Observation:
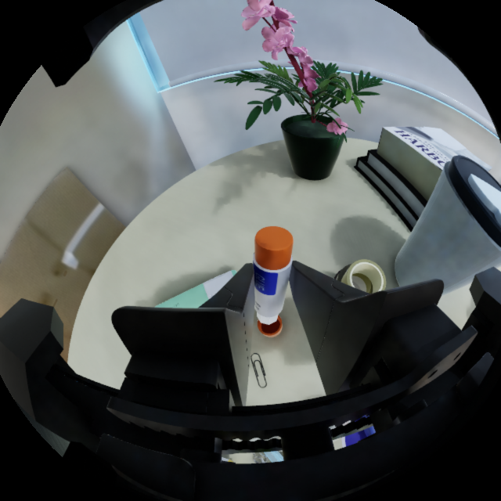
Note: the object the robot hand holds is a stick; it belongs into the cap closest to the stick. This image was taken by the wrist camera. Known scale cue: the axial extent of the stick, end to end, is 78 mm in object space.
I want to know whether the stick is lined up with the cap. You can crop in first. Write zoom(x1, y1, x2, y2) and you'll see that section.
zoom(230, 270, 330, 370)
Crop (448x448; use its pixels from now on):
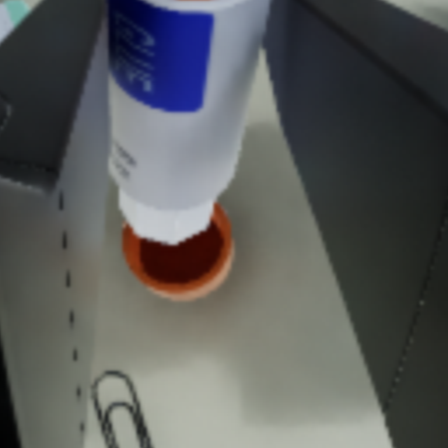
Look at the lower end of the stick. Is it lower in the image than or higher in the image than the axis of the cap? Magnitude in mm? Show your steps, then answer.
Bottom at [167, 201], cap at [176, 239]
Gap along the axis ≈ 19.4 mm
Pushed straight in, it lands at [176, 220]
Its miss has a component of 19.0 px up in the image
Scale that way ≈ 4.99 px/mm
Offset = 19.0 / 4.99 = 3.8 mm
=> 3.8 mm higher
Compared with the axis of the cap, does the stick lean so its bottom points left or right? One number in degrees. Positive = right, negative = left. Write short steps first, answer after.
Bottom at [167, 201]
50 mm back along its center line: [184, 22]
If it were straight, that would be at [132, 120]
The difference has a component of 53.7 px right
At about 8.12 px/mm, that's 53.7 / 8.12 = 6.6 mm
Its top leans asin(6.6 / 50) = 8° that way, so its bottom points left
=> -8
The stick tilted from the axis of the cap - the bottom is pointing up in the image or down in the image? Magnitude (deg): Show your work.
Bottom at [167, 201]
50 mm back along its center line: [184, 22]
If it were straight, that would be at [132, 120]
The difference has a component of 101.4 px up in the image
At about 7.61 px/mm, that's 101.4 / 7.61 = 13.3 mm
Its top leans asin(13.3 / 50) = 15° that way, so its bottom points down in the image
=> 15° down
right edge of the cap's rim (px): [224, 236]
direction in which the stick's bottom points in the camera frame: [0.03, 0.72, 0.69]
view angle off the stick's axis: 27°
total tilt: 17°
